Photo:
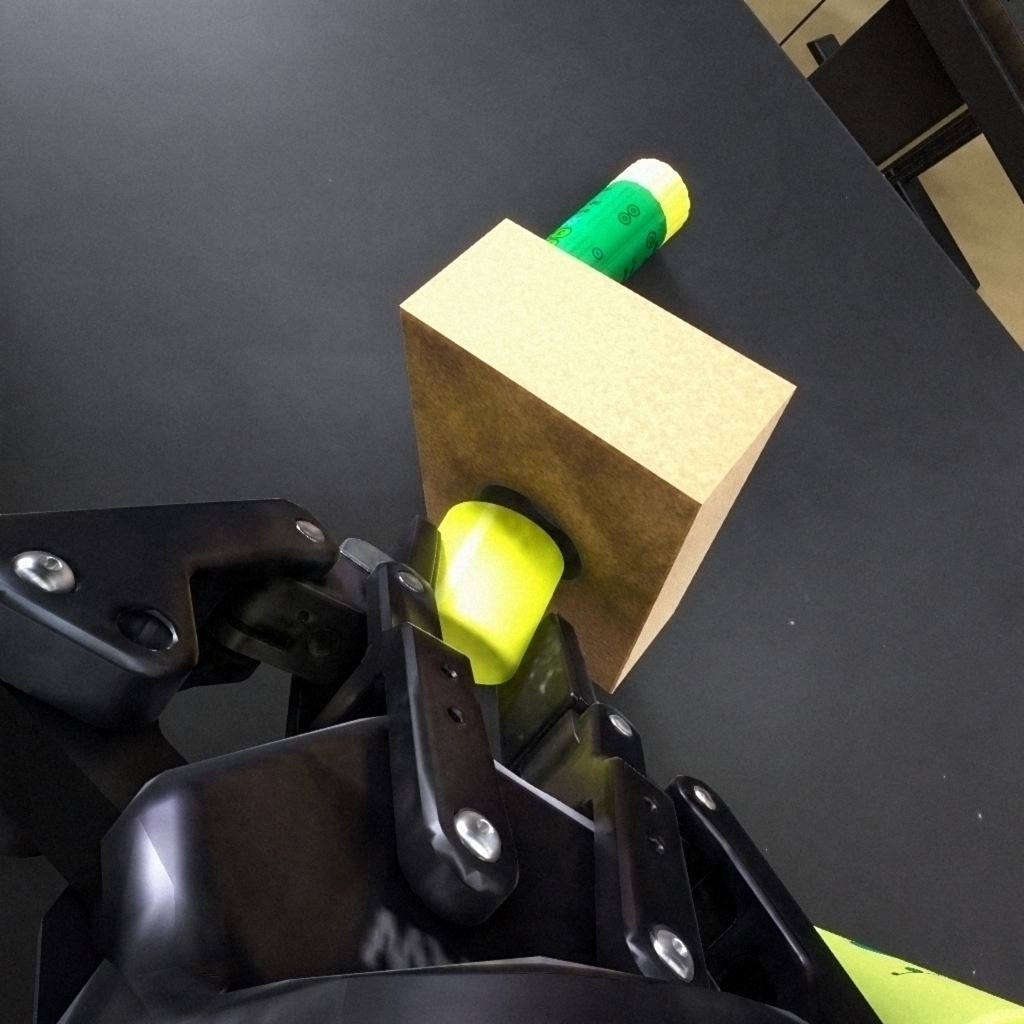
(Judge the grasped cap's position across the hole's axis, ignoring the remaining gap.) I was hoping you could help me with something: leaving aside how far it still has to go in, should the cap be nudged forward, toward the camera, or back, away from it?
back
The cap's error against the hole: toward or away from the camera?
Toward
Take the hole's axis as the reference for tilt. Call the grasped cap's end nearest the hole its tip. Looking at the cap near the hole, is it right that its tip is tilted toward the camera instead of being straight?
No
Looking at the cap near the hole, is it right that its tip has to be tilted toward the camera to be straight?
Yes
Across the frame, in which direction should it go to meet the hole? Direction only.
right
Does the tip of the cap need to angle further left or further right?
Further right
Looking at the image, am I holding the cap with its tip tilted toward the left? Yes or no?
Yes
